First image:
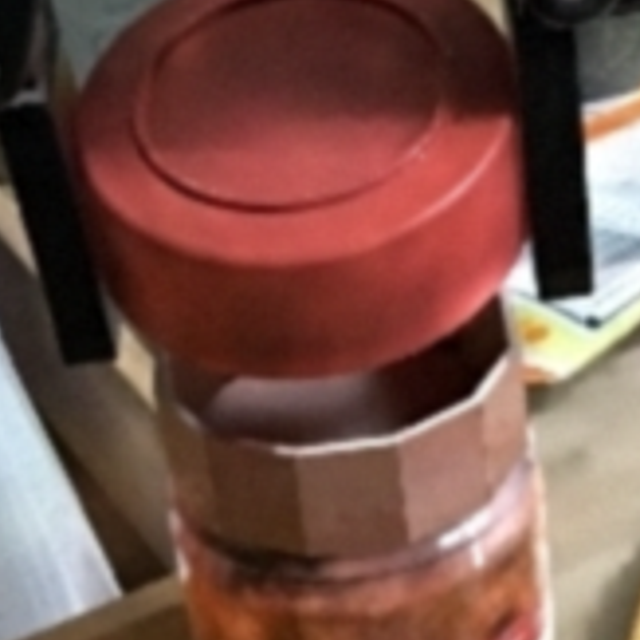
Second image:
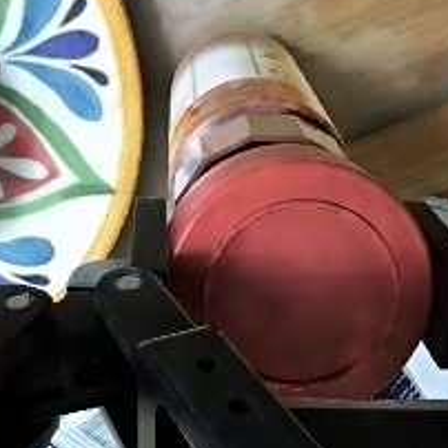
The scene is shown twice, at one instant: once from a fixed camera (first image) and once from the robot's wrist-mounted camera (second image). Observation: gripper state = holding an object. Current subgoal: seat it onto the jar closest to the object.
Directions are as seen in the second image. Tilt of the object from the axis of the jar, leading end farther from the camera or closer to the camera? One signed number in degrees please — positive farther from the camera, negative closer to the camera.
+12.7
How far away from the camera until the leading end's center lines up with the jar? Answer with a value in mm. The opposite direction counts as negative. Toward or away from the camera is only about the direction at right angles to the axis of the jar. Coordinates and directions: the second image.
-0.8
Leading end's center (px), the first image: (313, 214)
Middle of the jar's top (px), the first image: (334, 341)
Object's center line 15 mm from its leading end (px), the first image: (296, 125)
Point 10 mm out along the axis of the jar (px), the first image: (324, 276)
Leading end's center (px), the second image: (282, 266)
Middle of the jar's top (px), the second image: (270, 225)
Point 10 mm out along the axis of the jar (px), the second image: (276, 244)
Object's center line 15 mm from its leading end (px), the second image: (296, 287)
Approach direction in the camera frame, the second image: [0.01, -0.40, 0.92]
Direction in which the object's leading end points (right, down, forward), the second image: [-0.01, -0.17, 0.99]
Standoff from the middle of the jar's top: 18.8 mm
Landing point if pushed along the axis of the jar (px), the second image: (271, 228)
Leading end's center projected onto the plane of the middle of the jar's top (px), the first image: (332, 338)
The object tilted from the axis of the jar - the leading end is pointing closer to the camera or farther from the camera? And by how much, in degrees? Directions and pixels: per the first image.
13.6° farther
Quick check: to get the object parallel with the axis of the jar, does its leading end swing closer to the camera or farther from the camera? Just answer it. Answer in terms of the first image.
Closer
